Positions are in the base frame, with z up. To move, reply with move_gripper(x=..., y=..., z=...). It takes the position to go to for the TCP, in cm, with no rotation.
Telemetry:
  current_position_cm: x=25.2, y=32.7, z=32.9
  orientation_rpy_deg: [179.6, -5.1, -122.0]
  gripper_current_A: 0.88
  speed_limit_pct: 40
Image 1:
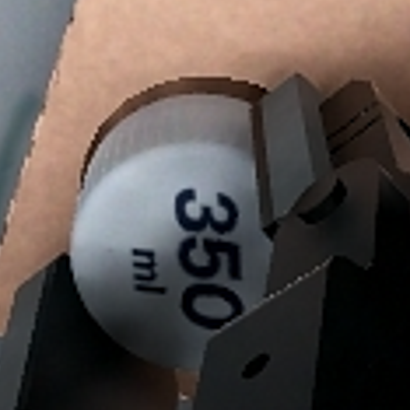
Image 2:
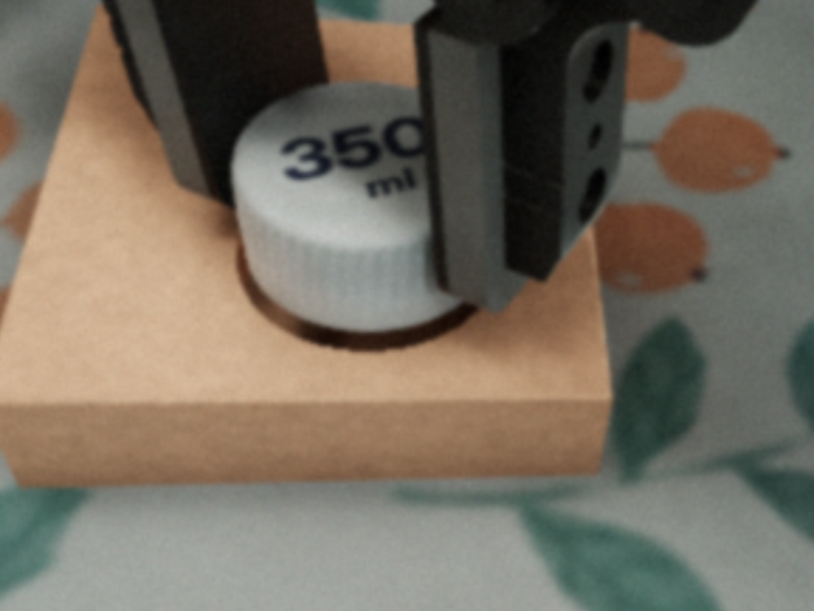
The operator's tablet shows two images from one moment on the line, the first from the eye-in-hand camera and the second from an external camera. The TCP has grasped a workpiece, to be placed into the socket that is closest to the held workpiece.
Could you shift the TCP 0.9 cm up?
move_gripper(x=25.2, y=32.7, z=33.8)
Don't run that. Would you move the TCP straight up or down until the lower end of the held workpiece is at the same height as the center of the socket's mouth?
move_gripper(x=25.2, y=32.7, z=32.7)
